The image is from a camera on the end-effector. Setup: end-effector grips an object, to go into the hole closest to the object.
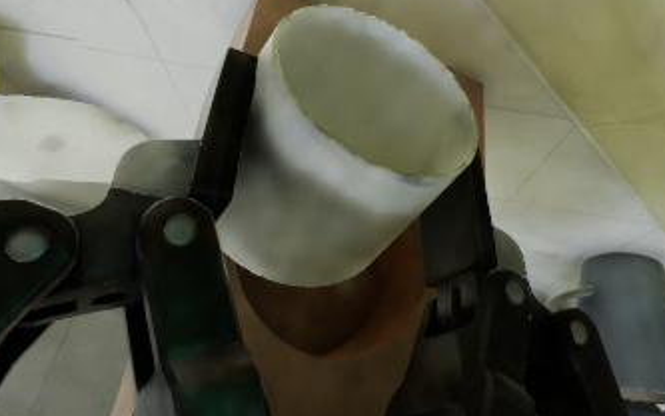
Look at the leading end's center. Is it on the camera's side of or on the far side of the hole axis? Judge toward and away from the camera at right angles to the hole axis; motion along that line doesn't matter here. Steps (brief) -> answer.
Leading end at (295, 195), hole at (340, 251)
Gap along the axis ≈ 6.9 mm
Pushed straight in, it lands at (287, 201)
Its miss has a component of 25.8 px towards the camera
Scale that way ≈ 2.87 px/mm
Offset = 25.8 / 2.87 = 9.0 mm
Answer: camera's side
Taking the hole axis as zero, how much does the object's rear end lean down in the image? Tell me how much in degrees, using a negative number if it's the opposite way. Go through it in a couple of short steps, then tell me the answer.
Leading end at (295, 195)
50 mm back along its center line: (379, 94)
If it were straight, that would be at (381, 134)
The difference has a component of 39.3 px up in the image
At about 4.42 px/mm, that's 39.3 / 4.42 = 8.9 mm
Its rear end leans asin(8.9 / 50) = 10° that way, so its leading end points down in the image
Answer: -10
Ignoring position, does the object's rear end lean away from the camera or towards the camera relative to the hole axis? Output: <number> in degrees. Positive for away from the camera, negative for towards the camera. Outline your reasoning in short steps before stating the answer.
Leading end at (295, 195)
50 mm back along its center line: (379, 94)
If it were straight, that would be at (381, 134)
The difference has a component of 20.1 px away from the camera
At about 3.43 px/mm, that's 20.1 / 3.43 = 5.9 mm
Its rear end leans asin(5.9 / 50) = 7° that way, so its leading end points towards the camera
Answer: 7
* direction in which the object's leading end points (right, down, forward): [-0.50, 0.55, 0.67]
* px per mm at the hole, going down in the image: 3.2
